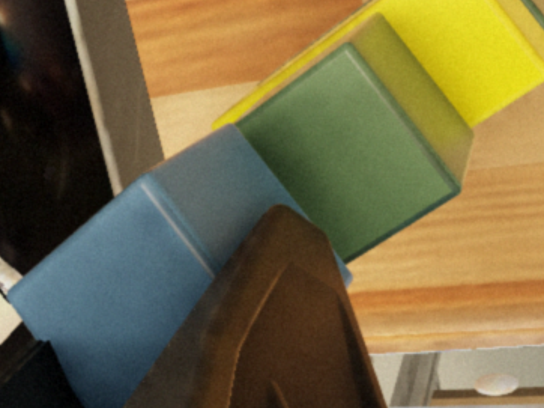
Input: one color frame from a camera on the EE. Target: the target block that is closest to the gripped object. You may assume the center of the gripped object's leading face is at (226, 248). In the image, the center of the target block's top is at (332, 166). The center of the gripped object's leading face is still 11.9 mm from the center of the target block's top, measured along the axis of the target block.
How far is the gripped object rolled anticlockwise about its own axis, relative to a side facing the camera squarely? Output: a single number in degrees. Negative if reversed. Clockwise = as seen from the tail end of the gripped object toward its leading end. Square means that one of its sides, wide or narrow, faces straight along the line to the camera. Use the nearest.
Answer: -4
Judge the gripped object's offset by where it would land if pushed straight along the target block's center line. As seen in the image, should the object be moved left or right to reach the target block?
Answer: Right
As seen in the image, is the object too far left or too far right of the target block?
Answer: Too far left
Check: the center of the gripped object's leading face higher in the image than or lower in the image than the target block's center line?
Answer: lower
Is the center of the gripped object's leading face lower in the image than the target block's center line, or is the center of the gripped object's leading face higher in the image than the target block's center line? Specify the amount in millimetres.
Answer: 10.7 mm lower
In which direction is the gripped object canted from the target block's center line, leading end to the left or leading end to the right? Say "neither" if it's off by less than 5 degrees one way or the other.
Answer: neither
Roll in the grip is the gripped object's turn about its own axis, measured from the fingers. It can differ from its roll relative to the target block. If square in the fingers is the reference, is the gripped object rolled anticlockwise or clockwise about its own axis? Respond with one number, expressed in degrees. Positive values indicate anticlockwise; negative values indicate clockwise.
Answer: 13
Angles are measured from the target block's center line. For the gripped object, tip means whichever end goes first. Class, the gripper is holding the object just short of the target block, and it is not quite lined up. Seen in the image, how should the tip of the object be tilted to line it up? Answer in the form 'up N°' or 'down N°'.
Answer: up 3°
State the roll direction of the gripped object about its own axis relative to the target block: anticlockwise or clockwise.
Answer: anticlockwise
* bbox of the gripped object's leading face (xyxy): [108, 117, 358, 374]
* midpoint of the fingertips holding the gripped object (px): (201, 259)
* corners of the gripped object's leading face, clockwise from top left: (108, 224), (233, 117), (358, 276), (220, 374)
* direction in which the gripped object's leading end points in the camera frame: [0.38, -0.13, 0.91]
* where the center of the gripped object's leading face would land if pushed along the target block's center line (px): (250, 218)
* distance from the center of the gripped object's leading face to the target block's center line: 17.2 mm
